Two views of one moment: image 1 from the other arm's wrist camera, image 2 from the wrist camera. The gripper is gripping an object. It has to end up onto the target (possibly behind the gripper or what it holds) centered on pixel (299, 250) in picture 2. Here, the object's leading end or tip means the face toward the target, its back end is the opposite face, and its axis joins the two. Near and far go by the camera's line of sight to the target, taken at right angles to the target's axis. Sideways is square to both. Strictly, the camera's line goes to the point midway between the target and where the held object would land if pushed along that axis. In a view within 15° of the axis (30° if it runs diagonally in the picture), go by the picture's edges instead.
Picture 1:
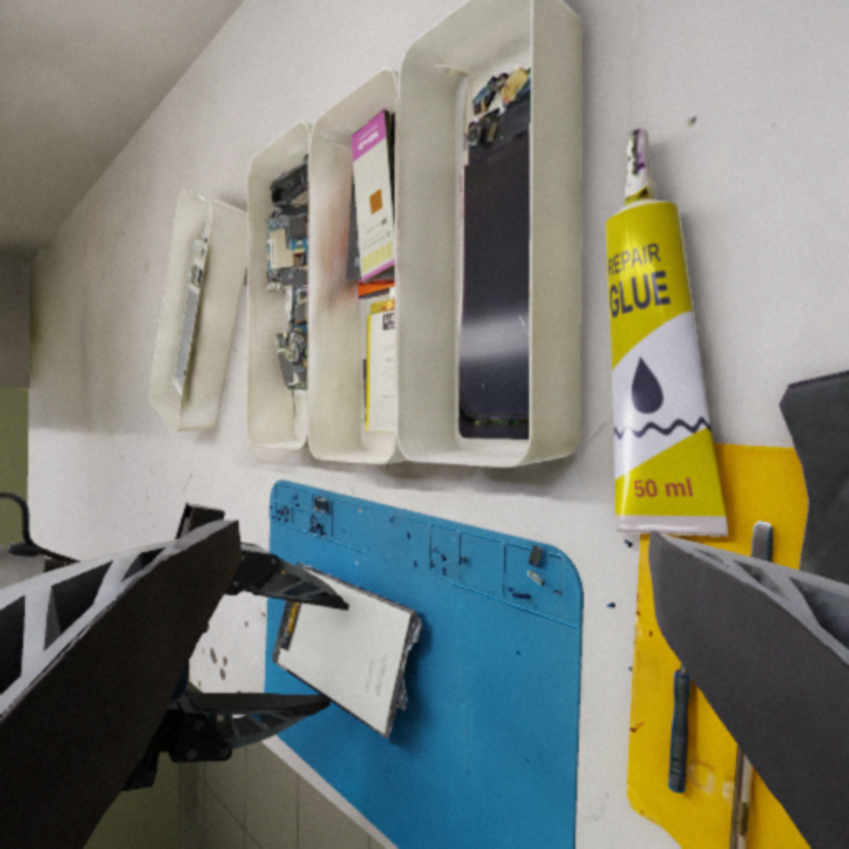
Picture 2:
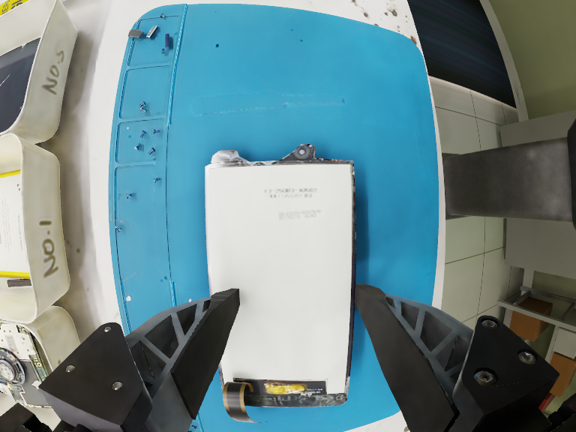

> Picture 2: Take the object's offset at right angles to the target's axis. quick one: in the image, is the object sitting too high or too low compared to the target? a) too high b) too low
b
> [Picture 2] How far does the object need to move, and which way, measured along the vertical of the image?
26.3 mm toward the top
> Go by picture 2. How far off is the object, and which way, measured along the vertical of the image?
26.3 mm toward the bottom
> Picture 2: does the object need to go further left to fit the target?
no
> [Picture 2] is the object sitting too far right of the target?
no
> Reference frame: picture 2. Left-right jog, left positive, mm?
-12.7 mm
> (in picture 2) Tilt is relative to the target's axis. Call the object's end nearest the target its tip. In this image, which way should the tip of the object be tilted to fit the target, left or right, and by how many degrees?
Left, 15 degrees
